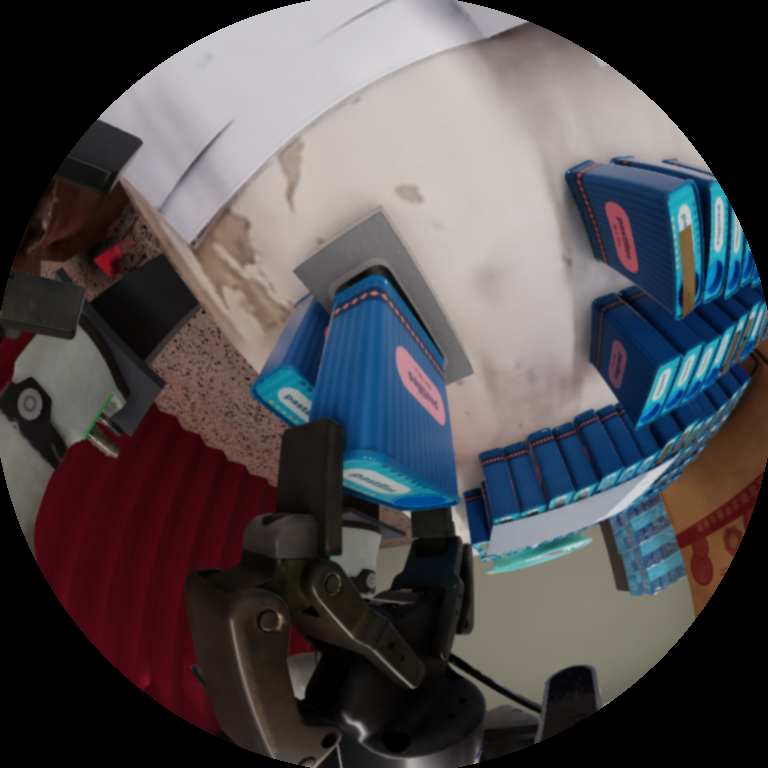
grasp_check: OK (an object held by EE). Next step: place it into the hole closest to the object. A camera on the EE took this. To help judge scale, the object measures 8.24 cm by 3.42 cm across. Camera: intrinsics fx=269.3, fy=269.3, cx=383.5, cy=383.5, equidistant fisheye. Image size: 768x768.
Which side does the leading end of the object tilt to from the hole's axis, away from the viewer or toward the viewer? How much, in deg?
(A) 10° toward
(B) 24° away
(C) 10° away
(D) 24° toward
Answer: A
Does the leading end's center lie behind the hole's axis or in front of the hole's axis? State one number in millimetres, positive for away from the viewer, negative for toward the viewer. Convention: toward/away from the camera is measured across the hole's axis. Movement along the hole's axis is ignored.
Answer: -1.5
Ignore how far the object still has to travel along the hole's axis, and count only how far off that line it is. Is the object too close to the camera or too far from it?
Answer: Too close
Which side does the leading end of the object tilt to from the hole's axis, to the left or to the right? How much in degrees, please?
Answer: Right, 2°
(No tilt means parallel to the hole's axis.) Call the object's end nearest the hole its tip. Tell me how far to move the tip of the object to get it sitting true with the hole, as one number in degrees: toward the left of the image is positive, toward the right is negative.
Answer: 2°
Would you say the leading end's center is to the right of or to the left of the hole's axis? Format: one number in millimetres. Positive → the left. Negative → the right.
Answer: 0.2
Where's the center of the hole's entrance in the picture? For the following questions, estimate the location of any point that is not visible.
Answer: (394, 330)
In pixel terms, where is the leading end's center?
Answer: (394, 334)
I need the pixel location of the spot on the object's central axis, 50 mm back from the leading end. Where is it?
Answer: (394, 405)
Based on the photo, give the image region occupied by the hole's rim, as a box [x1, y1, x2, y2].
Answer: [334, 265, 443, 380]
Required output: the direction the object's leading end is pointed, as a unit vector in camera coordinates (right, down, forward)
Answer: [0.02, -0.80, 0.60]
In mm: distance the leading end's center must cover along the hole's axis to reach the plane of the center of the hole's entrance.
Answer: 7.2 mm
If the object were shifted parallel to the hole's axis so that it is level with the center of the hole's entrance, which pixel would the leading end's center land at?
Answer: (393, 328)
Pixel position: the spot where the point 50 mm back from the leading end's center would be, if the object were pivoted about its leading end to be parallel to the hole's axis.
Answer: (397, 394)
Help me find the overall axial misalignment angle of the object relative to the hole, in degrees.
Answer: 10°
